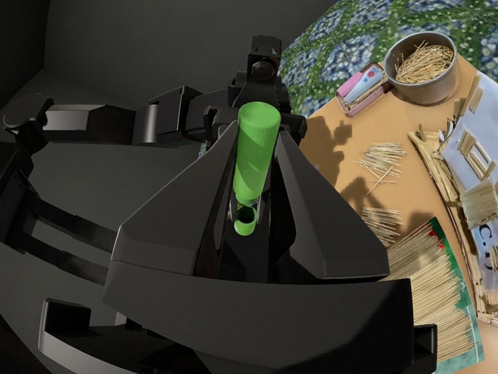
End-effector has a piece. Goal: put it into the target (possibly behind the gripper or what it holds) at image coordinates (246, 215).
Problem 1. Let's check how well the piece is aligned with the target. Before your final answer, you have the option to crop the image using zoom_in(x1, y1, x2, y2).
zoom_in(160, 110, 290, 240)
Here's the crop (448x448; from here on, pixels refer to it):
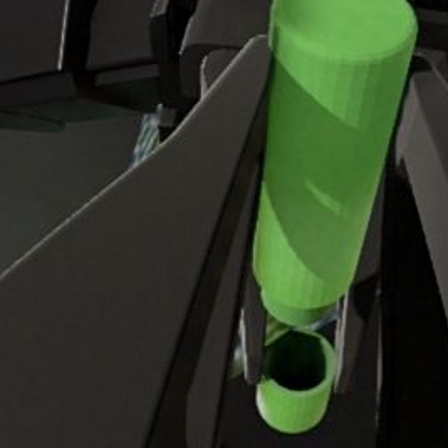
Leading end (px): (298, 293)
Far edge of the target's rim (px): (302, 333)
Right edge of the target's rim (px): (330, 366)
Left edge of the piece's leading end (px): (261, 287)
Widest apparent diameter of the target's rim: 65 px
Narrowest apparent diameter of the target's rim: 57 px
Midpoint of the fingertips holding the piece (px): (336, 77)
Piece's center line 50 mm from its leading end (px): (328, 110)
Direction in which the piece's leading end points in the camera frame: [-0.10, 0.56, 0.82]
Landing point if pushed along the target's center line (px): (286, 379)
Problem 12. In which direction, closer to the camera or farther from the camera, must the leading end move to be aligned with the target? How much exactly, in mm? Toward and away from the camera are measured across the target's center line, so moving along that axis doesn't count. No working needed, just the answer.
Farther, 5.3 mm
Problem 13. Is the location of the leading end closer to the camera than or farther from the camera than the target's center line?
Closer
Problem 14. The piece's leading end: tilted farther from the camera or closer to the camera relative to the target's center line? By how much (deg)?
0°
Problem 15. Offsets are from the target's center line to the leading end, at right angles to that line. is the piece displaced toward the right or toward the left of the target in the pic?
toward the left
